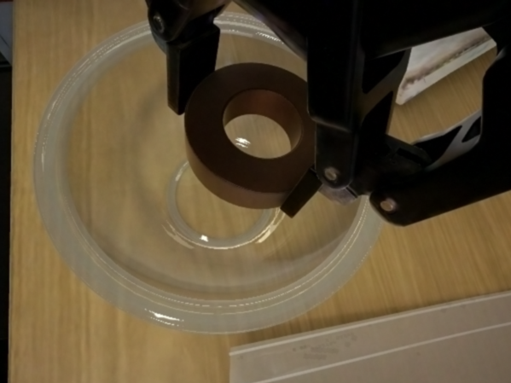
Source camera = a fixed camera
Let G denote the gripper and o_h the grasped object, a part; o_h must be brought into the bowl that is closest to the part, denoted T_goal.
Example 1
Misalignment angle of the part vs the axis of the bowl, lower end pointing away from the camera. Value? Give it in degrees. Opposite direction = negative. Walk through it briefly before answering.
Lower end at [255, 145]
10 mm back along its center line: [259, 133]
If it were straight, that would be at [258, 134]
The difference has a component of 1.1 px farther from the camera
At about 1.95 px/mm, that's 1.1 / 1.95 = 0.6 mm
Its back end leans asin(0.6 / 10) = 3° that way, so its lower end points closer to the camera
So: -3

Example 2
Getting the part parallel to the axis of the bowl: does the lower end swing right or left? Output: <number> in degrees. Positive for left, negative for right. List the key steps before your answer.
Lower end at [255, 145]
10 mm back along its center line: [259, 133]
If it were straight, that would be at [258, 134]
The difference has a component of 1.1 px right
At about 2.23 px/mm, that's 1.1 / 2.23 = 0.5 mm
Its back end leans asin(0.5 / 10) = 3° that way, so its lower end points left
So: -3

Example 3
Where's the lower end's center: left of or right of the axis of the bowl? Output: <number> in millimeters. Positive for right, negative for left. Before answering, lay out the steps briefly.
Lower end at [255, 145], bowl at [224, 144]
Gap along the axis ≈ 10.0 mm
Pushed straight in, it lands at [253, 154]
Its miss has a component of 29.8 px right
Scale that way ≈ 1.99 px/mm
Offset = 29.8 / 1.99 = 15.0 mm
So: +15.0

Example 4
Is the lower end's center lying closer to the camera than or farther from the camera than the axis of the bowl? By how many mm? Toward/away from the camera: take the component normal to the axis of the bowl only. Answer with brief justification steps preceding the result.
Lower end at [255, 145], bowl at [224, 144]
Gap along the axis ≈ 10.0 mm
Pushed straight in, it lands at [253, 154]
Its miss has a component of 5.7 px closer to the camera
Scale that way ≈ 1.77 px/mm
Offset = 5.7 / 1.77 = 3.2 mm
So: closer, 3.2 mm

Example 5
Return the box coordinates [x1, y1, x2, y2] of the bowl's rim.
[56, 22, 374, 308]

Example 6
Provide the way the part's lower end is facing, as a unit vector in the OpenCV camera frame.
[-0.19, 0.36, 0.91]

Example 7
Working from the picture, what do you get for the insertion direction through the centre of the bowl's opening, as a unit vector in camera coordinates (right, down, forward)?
[-0.13, 0.31, 0.94]
